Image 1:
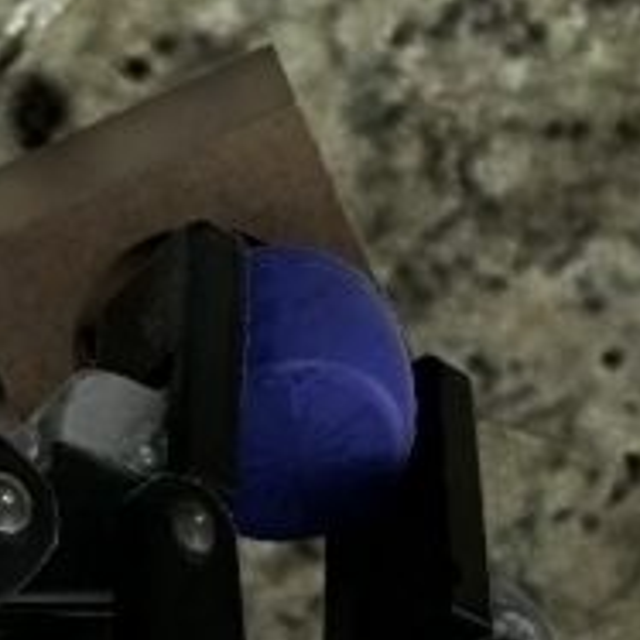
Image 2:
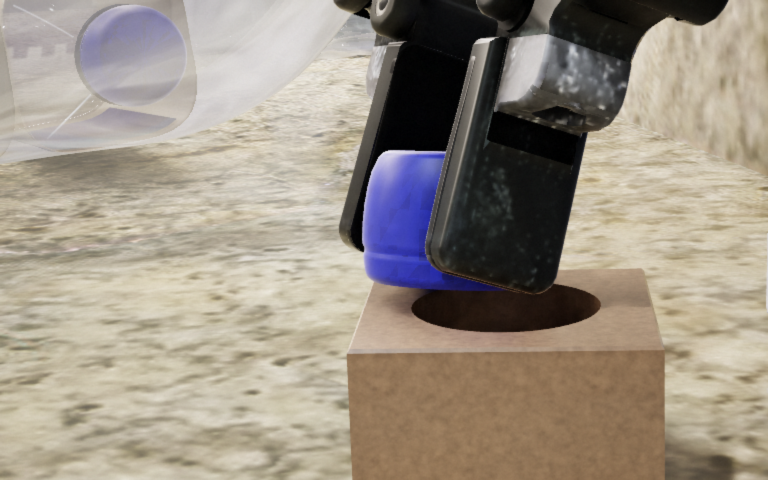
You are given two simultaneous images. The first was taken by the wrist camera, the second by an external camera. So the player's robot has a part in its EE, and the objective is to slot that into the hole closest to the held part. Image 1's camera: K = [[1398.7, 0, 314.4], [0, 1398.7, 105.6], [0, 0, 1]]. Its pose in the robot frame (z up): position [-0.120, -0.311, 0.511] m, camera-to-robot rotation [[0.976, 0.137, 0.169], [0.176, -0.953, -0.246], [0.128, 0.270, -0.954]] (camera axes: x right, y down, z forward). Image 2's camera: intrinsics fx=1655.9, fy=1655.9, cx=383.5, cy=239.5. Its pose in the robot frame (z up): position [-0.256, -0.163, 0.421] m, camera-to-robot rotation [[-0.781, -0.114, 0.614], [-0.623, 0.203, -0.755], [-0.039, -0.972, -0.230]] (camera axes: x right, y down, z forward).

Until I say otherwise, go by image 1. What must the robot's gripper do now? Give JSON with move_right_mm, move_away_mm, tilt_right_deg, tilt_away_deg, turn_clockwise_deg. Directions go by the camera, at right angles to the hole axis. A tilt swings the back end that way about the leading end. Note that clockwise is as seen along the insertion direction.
{"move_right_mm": -9.4, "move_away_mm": 0.3, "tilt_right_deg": 0, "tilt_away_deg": -10, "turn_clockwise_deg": 0}
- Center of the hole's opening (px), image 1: (198, 344)
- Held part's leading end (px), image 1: (272, 339)
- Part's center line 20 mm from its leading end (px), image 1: (293, 439)
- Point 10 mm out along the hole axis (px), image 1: (202, 379)
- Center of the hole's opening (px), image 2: (505, 305)
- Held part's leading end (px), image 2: (452, 284)
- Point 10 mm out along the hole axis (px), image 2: (504, 248)
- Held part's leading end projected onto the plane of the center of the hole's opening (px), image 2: (452, 302)
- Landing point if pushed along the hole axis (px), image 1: (269, 329)
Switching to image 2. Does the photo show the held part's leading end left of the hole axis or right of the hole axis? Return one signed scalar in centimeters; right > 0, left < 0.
-0.90
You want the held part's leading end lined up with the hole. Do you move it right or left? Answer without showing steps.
Right
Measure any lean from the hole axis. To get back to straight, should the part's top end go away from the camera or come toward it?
Toward
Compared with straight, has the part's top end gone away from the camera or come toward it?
Away
